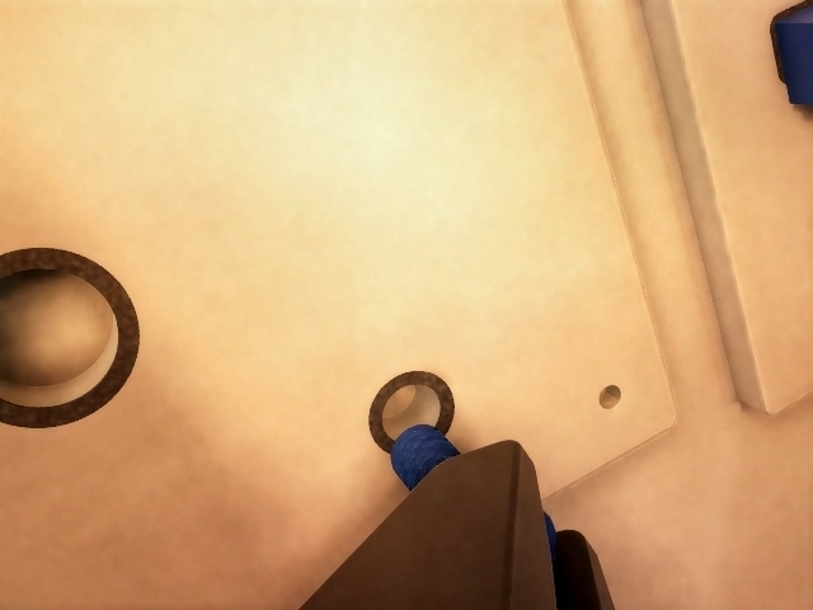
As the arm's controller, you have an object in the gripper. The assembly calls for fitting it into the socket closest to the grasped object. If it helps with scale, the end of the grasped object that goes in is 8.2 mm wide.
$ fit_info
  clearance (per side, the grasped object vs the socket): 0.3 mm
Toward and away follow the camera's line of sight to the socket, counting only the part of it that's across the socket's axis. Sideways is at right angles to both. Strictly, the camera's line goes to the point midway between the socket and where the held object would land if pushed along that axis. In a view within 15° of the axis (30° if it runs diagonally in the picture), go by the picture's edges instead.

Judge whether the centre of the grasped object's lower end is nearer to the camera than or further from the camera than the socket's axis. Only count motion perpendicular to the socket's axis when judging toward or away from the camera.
Further

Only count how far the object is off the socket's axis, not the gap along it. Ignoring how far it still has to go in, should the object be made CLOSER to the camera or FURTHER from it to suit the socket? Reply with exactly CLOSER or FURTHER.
CLOSER

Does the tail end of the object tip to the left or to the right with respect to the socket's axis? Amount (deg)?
Left, 1°

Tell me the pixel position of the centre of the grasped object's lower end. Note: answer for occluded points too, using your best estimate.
(417, 450)

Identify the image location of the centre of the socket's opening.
(412, 414)

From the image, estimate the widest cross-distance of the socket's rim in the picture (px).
64 px

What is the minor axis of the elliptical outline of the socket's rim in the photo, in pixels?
55 px

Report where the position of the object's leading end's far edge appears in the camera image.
(434, 469)

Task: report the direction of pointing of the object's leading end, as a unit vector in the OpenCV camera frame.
[-0.35, -0.29, 0.89]

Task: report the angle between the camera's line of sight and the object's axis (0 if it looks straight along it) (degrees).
33°

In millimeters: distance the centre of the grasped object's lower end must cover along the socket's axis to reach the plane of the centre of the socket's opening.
2.3 mm

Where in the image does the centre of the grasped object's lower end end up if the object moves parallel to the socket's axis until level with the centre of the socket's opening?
(411, 444)
